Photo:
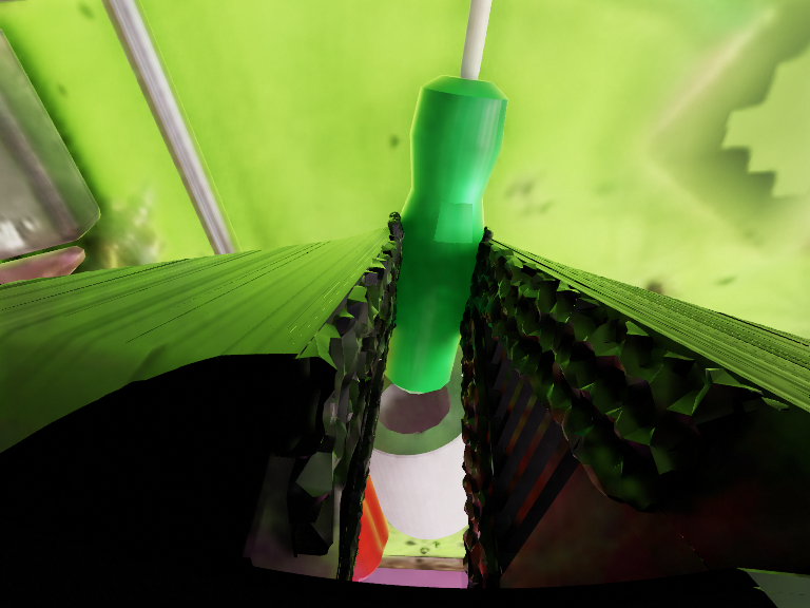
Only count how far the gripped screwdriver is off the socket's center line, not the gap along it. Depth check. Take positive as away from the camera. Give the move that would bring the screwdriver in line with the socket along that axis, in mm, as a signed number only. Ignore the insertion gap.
-6.1
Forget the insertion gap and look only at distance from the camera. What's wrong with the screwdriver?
Too far from the camera.
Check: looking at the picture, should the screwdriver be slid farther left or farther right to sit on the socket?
Farther left
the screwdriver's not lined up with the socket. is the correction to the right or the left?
to the left
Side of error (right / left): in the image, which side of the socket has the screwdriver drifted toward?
Right
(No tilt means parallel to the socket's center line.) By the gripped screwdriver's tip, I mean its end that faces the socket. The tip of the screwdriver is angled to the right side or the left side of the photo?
It is angled to the left side.
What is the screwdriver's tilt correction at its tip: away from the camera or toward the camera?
The tip needs 4° toward the camera.
